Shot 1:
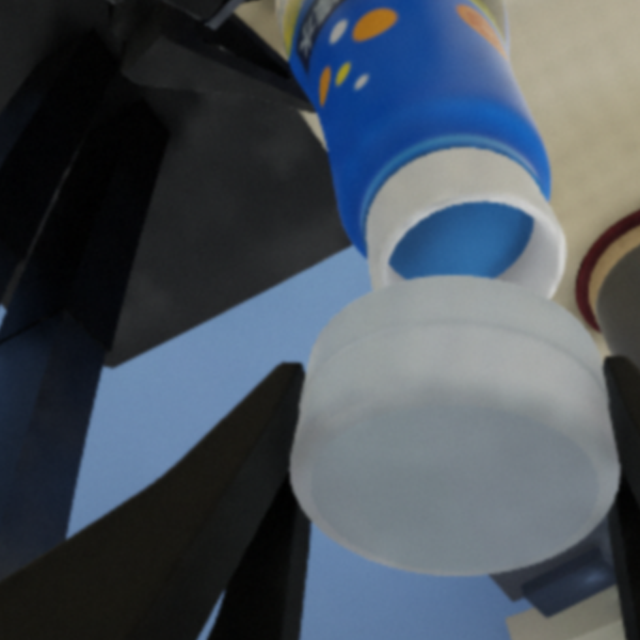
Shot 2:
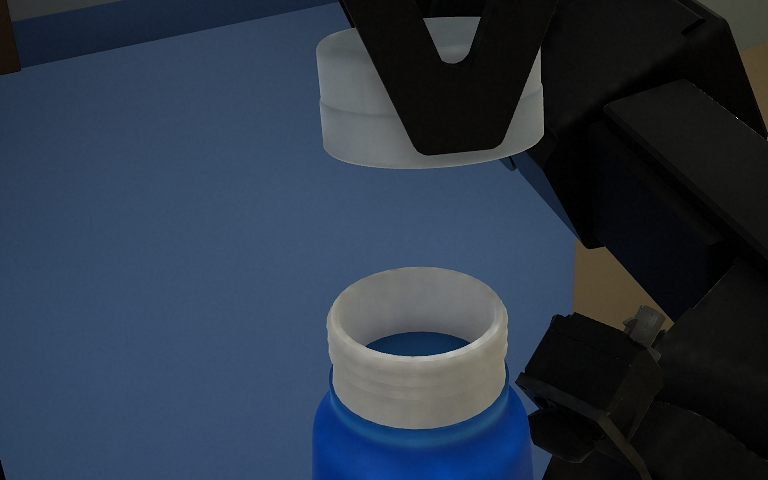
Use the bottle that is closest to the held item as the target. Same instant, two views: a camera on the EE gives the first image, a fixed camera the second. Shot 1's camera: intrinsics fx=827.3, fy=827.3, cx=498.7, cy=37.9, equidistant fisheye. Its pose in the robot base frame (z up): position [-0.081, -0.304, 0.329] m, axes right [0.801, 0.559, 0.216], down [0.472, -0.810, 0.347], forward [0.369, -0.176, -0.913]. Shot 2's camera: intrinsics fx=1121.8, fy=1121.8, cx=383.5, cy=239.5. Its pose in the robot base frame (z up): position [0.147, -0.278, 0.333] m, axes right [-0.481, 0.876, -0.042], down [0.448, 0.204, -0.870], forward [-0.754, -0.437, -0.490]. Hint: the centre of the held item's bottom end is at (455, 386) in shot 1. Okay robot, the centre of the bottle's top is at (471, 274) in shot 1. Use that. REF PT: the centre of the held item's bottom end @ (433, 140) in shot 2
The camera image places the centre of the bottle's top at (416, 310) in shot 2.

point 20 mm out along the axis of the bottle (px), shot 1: (496, 348)
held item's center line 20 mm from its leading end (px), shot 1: (454, 498)
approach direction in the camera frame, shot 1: [-0.22, -0.35, 0.91]
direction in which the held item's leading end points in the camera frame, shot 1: [-0.03, -0.37, 0.93]
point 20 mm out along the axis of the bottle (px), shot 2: (413, 220)
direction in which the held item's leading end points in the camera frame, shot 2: [0.07, 0.94, 0.32]
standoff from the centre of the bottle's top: 32.1 mm
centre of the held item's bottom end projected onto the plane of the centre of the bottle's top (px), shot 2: (436, 286)
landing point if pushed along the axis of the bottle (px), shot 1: (422, 256)
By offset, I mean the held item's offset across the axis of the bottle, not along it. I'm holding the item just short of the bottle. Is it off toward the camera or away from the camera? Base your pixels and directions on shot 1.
It's off toward the camera.
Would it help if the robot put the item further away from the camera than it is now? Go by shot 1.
Yes
